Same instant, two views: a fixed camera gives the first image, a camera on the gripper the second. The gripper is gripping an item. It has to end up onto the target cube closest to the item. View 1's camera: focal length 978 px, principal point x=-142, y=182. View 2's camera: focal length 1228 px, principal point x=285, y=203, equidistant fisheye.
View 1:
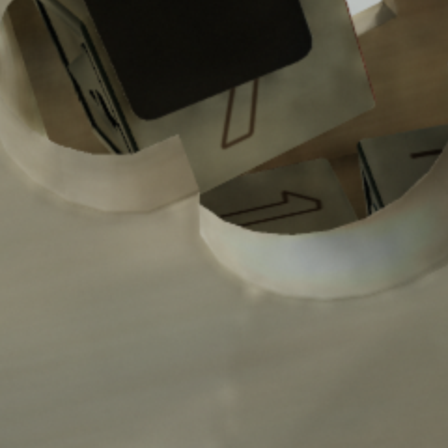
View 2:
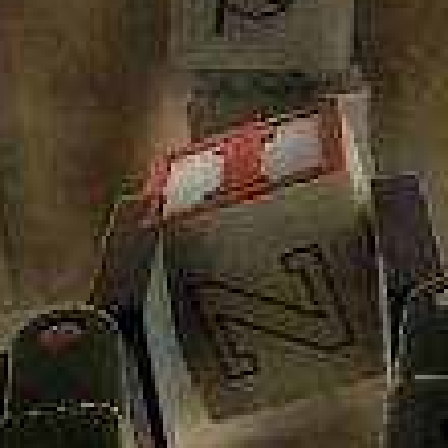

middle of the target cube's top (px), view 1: x=247, y=226
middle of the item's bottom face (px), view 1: x=222, y=122
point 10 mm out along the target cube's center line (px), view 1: x=235, y=172
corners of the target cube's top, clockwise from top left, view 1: x=138, y=195, x=327, y=153, x=384, y=264, x=158, y=307
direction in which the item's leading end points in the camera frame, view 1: [0.47, 0.78, 0.41]
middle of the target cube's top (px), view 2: x=282, y=183
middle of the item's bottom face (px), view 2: x=278, y=215
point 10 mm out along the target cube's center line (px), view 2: x=281, y=198
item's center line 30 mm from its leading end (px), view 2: x=275, y=304
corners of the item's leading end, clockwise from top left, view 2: x=152, y=155, x=338, y=94, x=399, y=273, x=222, y=327
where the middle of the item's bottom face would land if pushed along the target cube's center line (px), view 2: x=281, y=184
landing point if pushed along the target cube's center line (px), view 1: x=245, y=226
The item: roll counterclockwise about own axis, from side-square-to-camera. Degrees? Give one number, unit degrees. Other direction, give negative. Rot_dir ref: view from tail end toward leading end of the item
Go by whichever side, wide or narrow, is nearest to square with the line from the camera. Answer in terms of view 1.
15
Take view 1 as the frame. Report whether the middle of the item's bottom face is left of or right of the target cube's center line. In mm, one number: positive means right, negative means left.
0
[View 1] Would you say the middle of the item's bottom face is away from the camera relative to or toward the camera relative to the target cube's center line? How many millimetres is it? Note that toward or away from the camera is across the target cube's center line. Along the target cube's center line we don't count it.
0 mm
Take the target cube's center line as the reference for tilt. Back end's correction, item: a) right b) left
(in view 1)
a
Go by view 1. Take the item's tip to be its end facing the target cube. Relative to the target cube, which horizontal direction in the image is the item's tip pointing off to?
Right
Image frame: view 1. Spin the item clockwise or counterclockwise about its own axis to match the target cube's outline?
clockwise
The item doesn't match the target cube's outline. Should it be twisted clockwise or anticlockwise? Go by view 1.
clockwise
